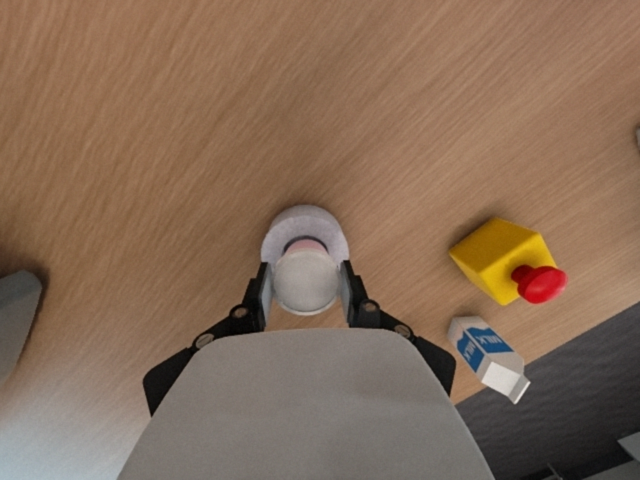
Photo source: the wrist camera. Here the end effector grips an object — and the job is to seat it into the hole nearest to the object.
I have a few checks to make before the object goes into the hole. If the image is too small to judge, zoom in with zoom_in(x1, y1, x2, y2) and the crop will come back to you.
zoom_in(260, 210, 360, 310)
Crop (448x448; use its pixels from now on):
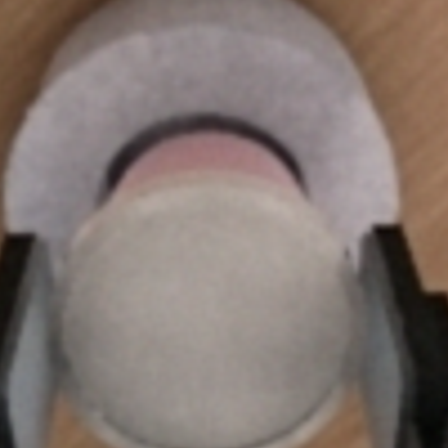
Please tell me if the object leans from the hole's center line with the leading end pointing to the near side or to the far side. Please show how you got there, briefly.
Leading end at (208, 224)
50 mm back along its center line: (208, 335)
If it were straight, that would be at (208, 365)
The difference has a component of 28.5 px to the near side
At about 4.66 px/mm, that's 28.5 / 4.66 = 6.1 mm
Its back end leans asin(6.1 / 50) = 7° that way, so its leading end points to the far side
Final answer: far side
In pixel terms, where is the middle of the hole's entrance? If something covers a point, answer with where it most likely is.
(203, 212)
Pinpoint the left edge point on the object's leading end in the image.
(109, 225)
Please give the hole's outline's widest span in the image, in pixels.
215
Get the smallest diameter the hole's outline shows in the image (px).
188
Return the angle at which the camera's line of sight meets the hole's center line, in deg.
29
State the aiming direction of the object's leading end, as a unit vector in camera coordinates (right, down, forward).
[-0.06, -0.29, 0.95]
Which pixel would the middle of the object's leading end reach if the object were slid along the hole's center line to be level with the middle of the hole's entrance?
(208, 211)
